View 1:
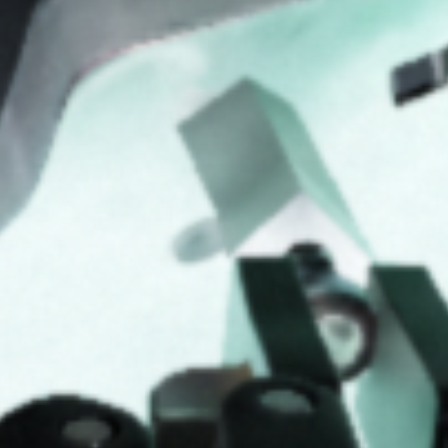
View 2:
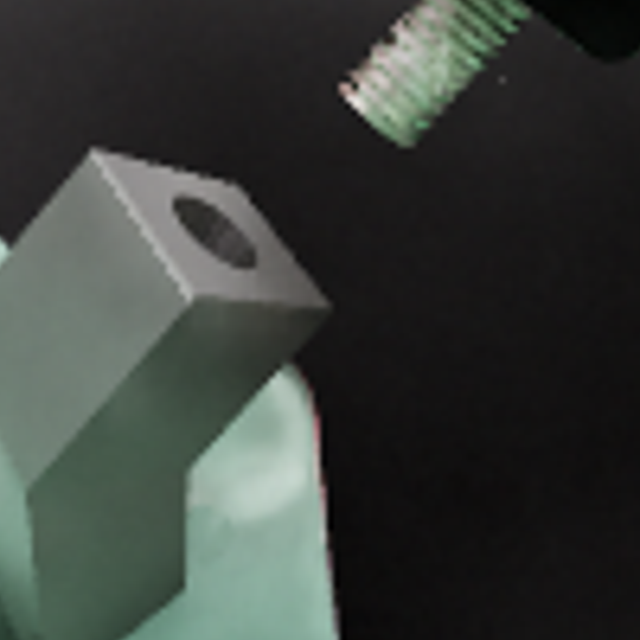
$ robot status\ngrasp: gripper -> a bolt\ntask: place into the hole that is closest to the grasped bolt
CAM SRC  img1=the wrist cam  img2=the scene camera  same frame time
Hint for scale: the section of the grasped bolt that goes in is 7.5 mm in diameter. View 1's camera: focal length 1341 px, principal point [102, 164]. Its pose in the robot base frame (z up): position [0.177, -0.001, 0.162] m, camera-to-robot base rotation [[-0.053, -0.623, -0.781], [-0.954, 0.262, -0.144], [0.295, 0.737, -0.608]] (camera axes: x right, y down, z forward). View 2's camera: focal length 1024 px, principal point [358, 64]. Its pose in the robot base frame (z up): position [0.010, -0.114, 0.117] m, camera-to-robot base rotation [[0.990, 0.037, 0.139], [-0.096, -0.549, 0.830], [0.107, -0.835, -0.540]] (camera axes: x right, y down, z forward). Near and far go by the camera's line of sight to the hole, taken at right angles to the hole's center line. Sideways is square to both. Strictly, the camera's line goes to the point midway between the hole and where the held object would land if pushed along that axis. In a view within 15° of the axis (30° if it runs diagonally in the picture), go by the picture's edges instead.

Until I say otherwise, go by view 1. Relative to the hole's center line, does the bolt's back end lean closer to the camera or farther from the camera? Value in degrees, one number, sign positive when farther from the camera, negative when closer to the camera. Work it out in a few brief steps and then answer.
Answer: Leading end at [308, 274]
20 mm back along its center line: [330, 329]
If it were straight, that would be at [331, 331]
The difference has a component of 2.4 px closer to the camera
At about 7.6 px/mm, that's 2.4 / 7.6 = 0.3 mm
Its back end leans asin(0.3 / 20) = 1° that way, so its leading end points farther from the camera
Answer: -1
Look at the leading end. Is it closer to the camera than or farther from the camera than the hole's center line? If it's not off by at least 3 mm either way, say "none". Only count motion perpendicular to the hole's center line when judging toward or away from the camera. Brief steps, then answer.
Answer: View 1: leading end at [308, 274], hole at [308, 267]
View 2: leading end at [376, 115], hole at [216, 231]
Let g be the gap along the axis, d the offset away from view 1's camera, and s the offset to the right in view 1
s ≈ -0.3 mm
In view 1 it looks 0.9 mm out along the axis: 0.36 g + 0.93 d = 0.9
In view 2 it looks 14.8 mm out along the axis: 0.93 g - 0.21 d - 0.29 s = 14.8
Solving: g = 14.7 mm, d = -4.7 mm
Answer: Closer
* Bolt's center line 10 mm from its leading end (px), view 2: [462, 20]
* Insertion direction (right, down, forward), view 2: [-0.64, 0.75, 0.16]
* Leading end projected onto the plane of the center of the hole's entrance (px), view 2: [259, 250]
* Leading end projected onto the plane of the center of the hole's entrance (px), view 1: [295, 240]
